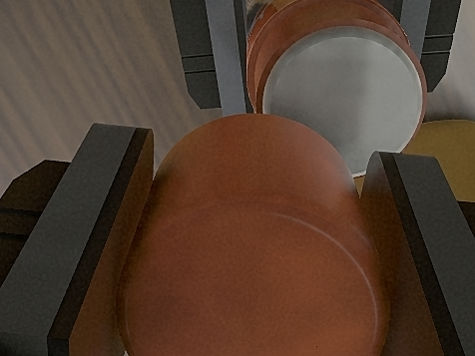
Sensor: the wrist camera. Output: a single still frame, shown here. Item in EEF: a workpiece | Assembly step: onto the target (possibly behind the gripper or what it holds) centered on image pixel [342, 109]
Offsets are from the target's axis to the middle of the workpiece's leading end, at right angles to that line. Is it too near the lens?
No
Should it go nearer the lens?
Yes
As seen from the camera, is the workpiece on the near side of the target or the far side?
far
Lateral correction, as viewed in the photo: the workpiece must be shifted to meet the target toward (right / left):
Right
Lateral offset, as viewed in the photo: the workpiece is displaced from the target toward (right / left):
Left
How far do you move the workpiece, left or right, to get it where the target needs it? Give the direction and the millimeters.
14 mm right
